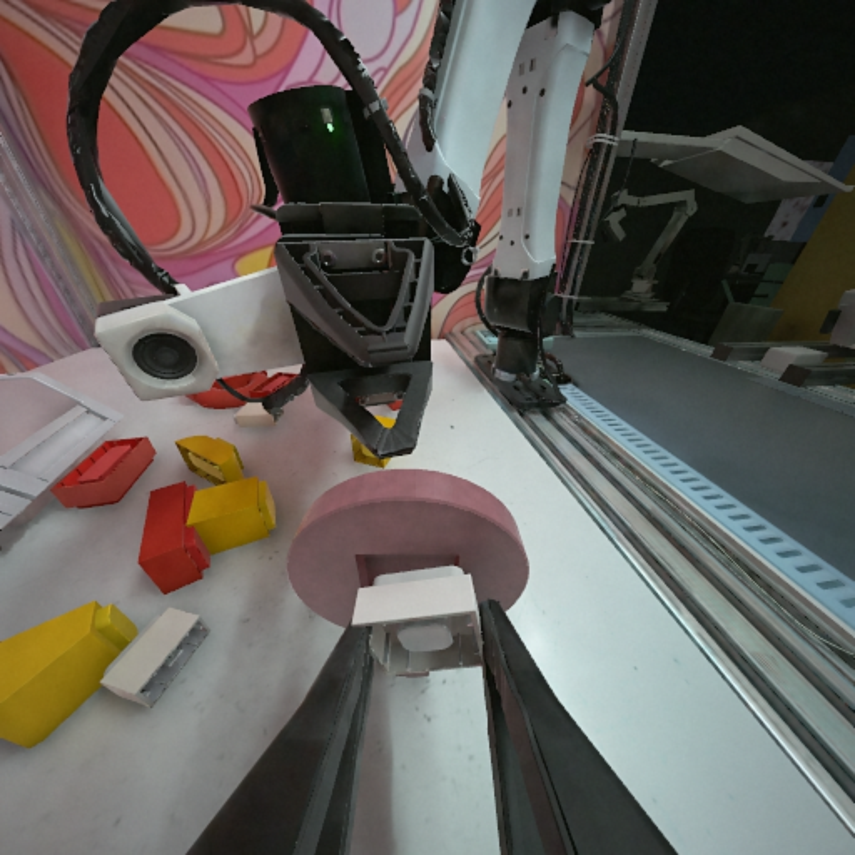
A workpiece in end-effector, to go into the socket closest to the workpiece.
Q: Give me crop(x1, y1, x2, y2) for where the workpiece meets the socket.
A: crop(310, 470, 600, 760)
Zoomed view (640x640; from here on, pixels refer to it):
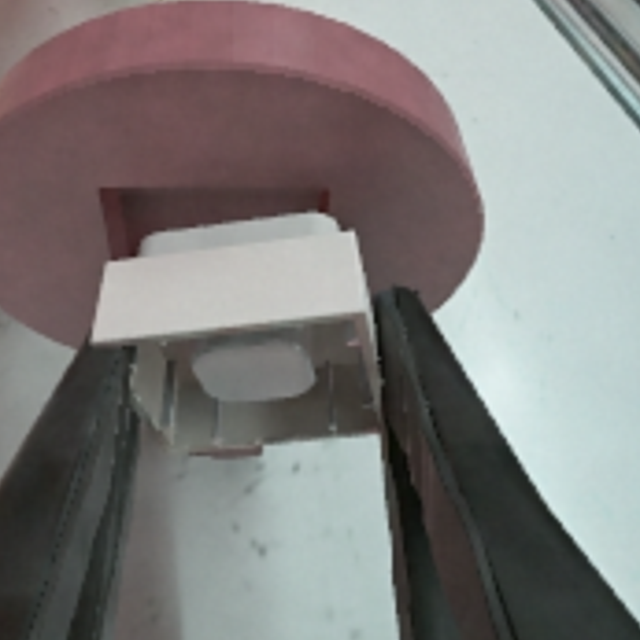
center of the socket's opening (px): (216, 254)
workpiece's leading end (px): (253, 276)
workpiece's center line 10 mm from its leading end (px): (253, 353)
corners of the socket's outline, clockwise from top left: (97, 187), (330, 189), (317, 310), (120, 309)
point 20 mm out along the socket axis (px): (208, 407)
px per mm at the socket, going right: 6.5
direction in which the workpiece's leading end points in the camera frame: [-0.01, -0.52, 0.86]
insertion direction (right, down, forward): [0.00, -0.53, 0.85]
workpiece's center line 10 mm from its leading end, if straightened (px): (253, 354)
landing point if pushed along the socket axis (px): (253, 238)

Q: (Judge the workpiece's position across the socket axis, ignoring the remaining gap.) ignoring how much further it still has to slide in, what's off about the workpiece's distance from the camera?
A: it's too close

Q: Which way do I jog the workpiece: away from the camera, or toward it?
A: away

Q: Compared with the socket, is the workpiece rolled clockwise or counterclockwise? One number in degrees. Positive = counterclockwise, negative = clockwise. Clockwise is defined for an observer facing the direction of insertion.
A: +12.3

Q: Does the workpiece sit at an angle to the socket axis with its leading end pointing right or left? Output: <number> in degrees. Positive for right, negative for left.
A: -0.4

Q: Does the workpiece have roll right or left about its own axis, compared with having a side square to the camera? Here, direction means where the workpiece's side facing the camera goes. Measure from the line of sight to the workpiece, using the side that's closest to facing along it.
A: left

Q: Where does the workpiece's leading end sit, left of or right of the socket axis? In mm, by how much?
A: right, 5.5 mm

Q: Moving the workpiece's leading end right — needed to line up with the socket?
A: no

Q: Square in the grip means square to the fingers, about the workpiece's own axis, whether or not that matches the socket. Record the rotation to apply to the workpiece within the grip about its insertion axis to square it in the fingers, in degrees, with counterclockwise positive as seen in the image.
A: -12.2°

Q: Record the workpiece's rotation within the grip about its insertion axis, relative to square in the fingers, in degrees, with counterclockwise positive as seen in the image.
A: +12.2°
